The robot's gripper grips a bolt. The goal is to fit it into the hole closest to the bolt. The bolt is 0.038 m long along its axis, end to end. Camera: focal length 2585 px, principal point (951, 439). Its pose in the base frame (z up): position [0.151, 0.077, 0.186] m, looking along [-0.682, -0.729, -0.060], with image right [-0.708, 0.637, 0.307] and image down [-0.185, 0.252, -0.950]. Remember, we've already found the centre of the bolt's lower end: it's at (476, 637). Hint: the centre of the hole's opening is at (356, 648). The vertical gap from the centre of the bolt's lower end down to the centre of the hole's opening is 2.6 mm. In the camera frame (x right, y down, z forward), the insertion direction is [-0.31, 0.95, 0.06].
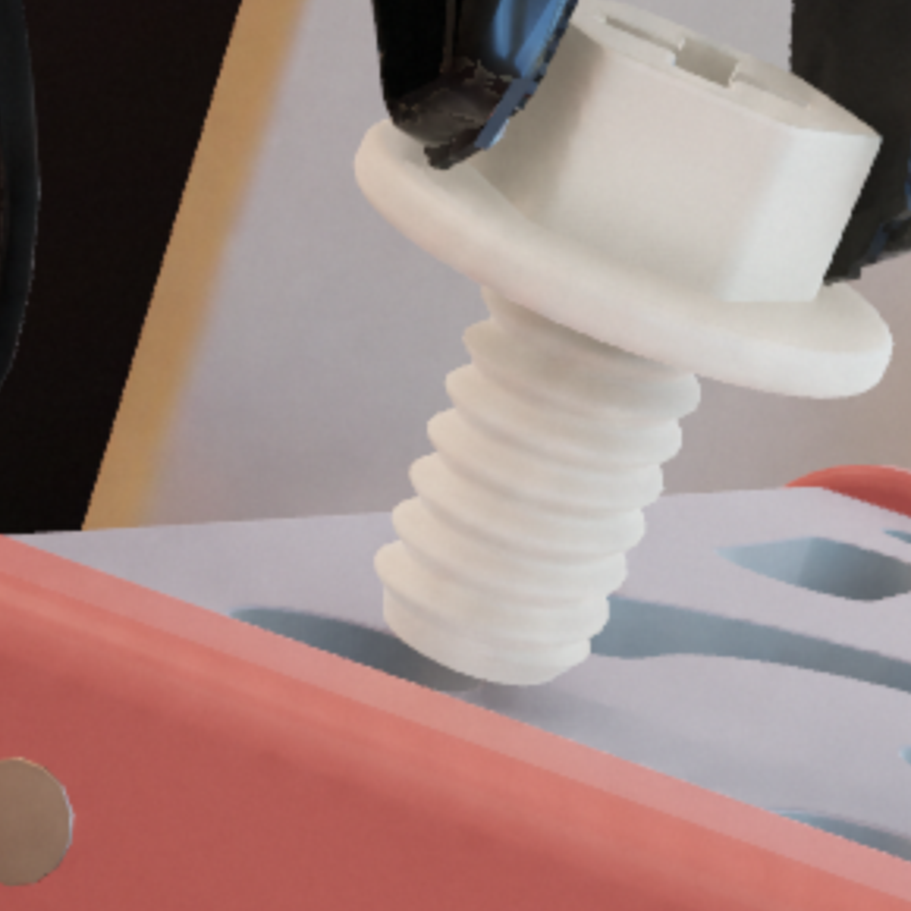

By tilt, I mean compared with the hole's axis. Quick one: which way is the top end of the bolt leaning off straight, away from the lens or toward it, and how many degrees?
Toward the lens, 11.3°
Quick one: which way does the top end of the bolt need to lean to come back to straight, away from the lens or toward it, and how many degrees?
Away from the lens, 11.3°
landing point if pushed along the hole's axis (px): (463, 678)
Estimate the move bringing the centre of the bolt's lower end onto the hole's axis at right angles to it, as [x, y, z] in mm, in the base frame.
[5.7, -3.5, 0.0]
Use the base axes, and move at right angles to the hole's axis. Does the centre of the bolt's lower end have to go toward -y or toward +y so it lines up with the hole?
-y
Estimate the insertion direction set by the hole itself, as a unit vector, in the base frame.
[0.00, 0.00, -1.00]
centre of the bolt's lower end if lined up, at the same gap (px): (369, 607)
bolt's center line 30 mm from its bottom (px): (659, 192)
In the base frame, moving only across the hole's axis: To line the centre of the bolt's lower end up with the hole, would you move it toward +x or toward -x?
+x
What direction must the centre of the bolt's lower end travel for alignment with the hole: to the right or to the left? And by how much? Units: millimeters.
left, 7 mm
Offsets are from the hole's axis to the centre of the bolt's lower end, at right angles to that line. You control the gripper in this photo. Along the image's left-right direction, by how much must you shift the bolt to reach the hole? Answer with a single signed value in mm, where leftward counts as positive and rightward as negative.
+7 mm
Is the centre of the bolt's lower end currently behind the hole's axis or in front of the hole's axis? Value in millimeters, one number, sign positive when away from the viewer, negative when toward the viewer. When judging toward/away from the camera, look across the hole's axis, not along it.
0
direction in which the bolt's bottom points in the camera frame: [-0.40, 0.89, 0.24]
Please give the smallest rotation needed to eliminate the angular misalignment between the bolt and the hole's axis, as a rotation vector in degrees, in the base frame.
[12, -2, 0]
